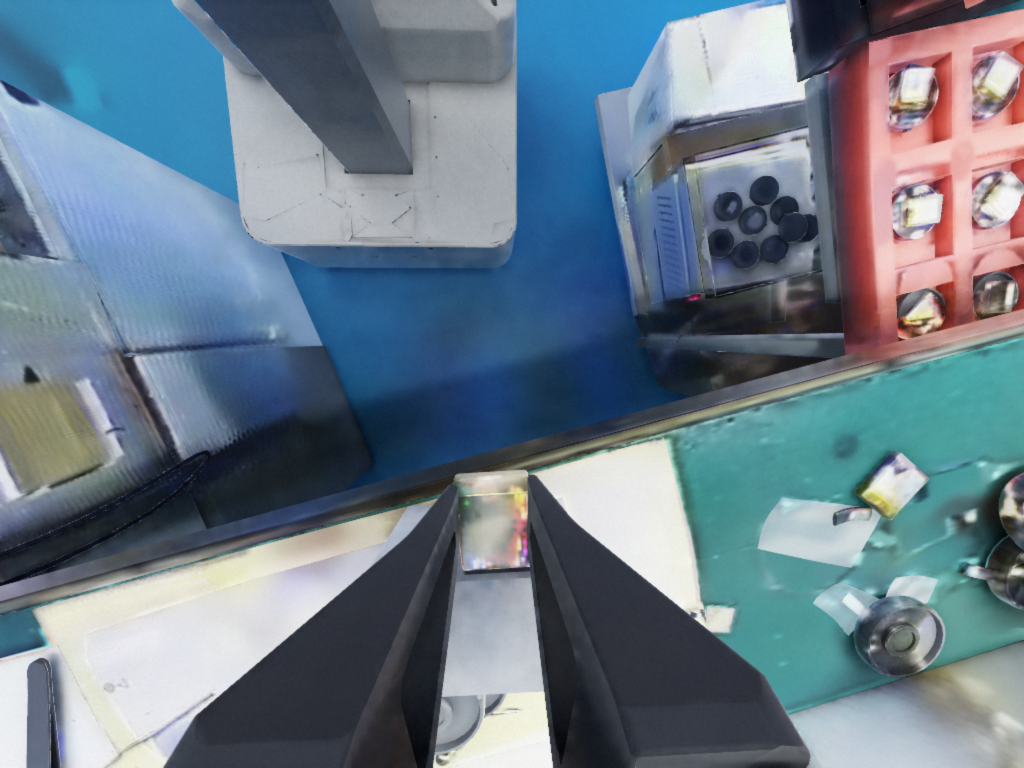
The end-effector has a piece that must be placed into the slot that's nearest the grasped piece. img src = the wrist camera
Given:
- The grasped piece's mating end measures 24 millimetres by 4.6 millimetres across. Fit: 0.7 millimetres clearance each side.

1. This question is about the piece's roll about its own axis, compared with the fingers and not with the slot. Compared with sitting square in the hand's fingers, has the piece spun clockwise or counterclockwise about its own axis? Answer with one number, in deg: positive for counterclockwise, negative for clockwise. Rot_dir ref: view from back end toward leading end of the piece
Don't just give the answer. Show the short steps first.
Across its leading end, its midline runs from (462, 567) to (532, 563)
Square in the fingers, that would run from (462, 568) to (532, 562)
So it's rolled about 2° clockwise
=> -2

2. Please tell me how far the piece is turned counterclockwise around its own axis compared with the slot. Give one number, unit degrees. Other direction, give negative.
1

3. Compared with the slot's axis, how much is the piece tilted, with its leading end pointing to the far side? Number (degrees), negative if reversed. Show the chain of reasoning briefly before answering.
Leading end at (497, 565)
30 mm back along its center line: (491, 483)
If it were straight, that would be at (491, 482)
The difference has a component of 0.7 px to the near side
At about 1.31 px/mm, that's 0.7 / 1.31 = 0.5 mm
Its back end leans asin(0.5 / 30) = 1° that way, so its leading end points to the far side
=> 1
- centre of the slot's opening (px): (498, 566)
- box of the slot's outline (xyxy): [460, 559, 534, 575]
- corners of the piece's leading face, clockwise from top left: (463, 562), (532, 558), (532, 568), (461, 572)
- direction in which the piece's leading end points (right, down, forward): [0.06, 0.99, 0.16]
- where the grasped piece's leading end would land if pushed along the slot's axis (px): (497, 570)
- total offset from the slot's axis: 1.8 mm
